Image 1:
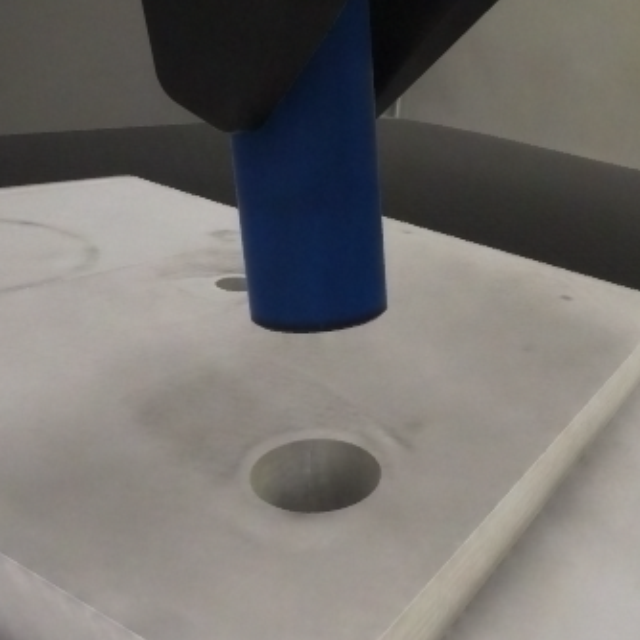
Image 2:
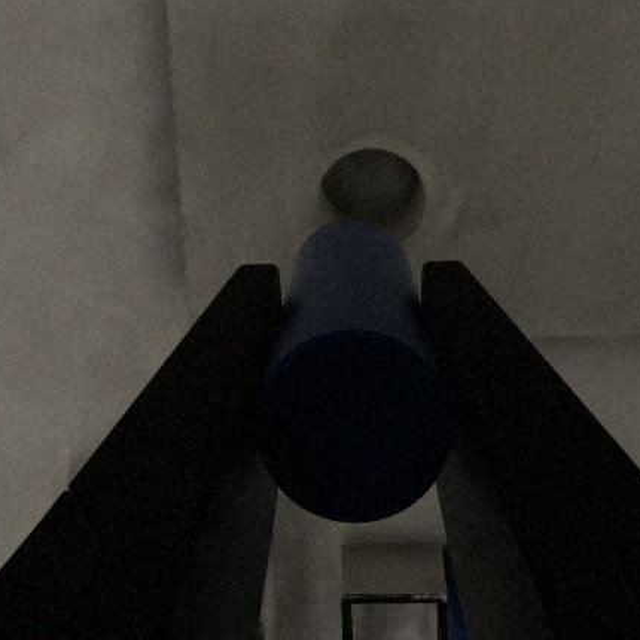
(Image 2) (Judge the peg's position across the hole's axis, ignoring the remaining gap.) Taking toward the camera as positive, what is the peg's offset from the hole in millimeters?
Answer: -1.5 mm
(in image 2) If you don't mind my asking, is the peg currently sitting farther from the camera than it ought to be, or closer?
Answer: farther
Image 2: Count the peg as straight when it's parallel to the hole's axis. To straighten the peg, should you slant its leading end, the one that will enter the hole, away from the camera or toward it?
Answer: toward
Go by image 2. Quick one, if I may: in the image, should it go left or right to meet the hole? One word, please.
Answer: right
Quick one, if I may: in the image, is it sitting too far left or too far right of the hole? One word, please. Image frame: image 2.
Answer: left
